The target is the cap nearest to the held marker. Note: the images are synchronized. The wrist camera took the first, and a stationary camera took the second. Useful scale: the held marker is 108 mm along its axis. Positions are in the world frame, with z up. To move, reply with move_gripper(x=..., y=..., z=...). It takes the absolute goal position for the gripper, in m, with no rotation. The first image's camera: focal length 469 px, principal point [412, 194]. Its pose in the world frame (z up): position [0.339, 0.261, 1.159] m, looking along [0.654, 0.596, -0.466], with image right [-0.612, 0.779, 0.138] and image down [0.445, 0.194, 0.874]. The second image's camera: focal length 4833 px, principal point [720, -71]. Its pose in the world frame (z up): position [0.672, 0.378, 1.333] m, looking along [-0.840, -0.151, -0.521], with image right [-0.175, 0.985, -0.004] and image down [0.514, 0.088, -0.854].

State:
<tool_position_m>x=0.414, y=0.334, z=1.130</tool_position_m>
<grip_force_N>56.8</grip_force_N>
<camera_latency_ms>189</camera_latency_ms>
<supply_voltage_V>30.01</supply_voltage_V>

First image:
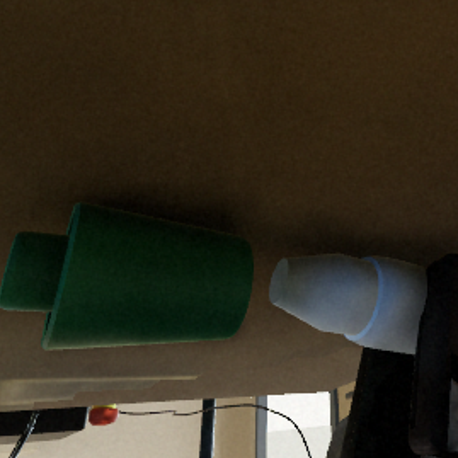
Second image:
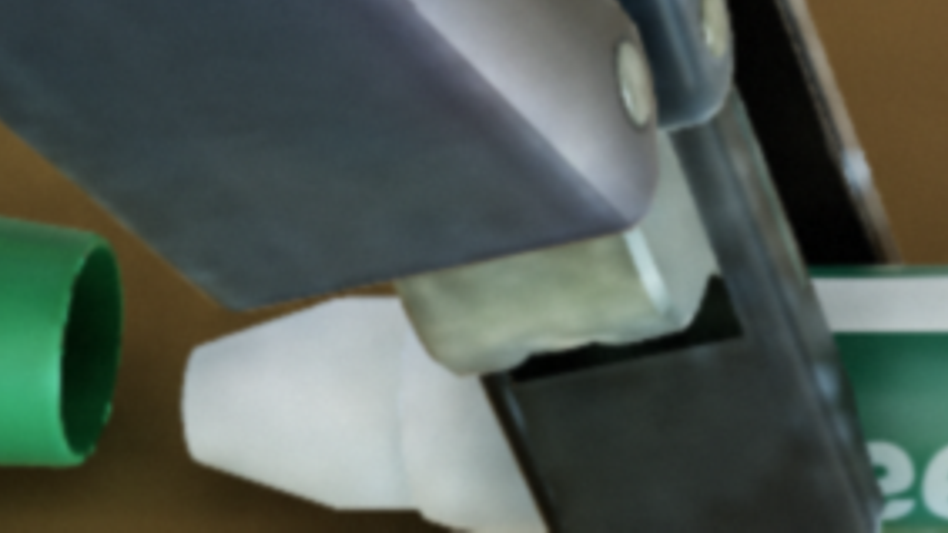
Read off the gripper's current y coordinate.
0.334 m

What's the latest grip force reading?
56.8 N
